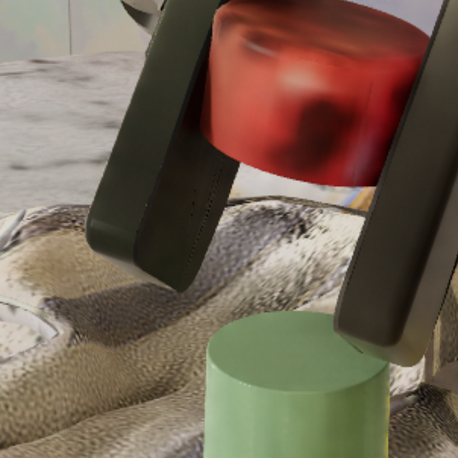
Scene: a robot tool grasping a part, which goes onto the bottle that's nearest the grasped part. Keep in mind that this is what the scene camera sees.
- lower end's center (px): x=308, y=142
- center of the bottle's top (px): x=299, y=348
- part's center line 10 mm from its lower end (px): x=327, y=54
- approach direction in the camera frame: [-0.03, 0.92, 0.40]
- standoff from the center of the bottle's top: 27 mm
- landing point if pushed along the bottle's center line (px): x=301, y=364
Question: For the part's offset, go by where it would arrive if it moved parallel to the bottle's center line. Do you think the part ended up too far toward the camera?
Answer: Yes
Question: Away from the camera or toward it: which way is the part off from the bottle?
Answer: toward
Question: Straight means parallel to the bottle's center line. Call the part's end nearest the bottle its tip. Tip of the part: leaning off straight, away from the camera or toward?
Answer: Away
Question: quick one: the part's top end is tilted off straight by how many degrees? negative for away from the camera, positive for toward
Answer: +3°
